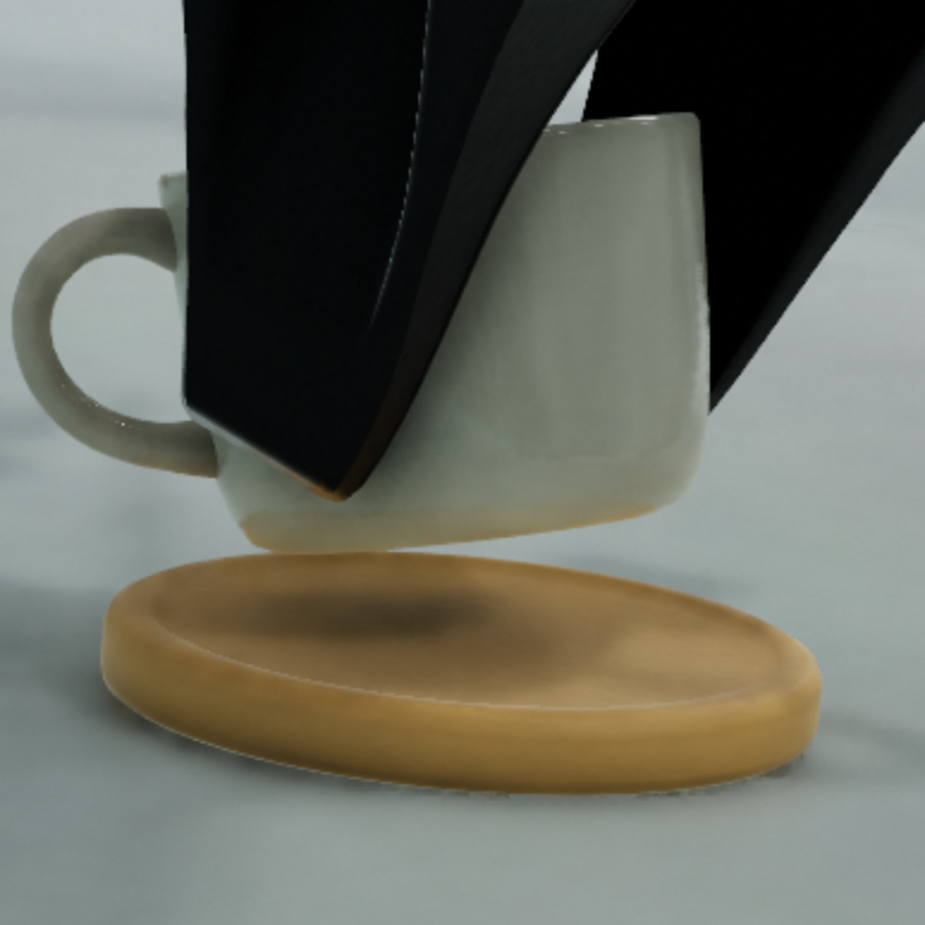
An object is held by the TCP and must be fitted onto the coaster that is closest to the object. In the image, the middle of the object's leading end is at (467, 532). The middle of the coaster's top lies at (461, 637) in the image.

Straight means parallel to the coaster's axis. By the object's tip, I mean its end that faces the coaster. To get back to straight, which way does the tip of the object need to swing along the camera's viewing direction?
Away from the camera
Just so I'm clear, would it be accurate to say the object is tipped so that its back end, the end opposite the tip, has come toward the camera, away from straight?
No
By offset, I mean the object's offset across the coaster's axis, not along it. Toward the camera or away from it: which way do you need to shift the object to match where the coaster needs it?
Toward
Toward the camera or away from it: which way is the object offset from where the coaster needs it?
Away
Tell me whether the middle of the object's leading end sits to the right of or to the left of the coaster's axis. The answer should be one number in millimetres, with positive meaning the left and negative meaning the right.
+0.4
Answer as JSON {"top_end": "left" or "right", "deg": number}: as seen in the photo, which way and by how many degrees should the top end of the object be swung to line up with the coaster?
{"top_end": "right", "deg": 10}
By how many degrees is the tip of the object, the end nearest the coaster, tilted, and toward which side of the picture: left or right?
10° to the right
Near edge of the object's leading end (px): (459, 547)
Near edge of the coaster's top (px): (454, 725)
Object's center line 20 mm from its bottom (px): (448, 338)
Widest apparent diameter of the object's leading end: 433 px
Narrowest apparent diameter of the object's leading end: 28 px
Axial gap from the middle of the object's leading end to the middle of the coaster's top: 10.3 mm
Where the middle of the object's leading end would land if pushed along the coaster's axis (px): (458, 630)
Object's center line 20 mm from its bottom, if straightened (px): (483, 340)
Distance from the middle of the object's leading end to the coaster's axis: 3.4 mm
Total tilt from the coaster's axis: 13°
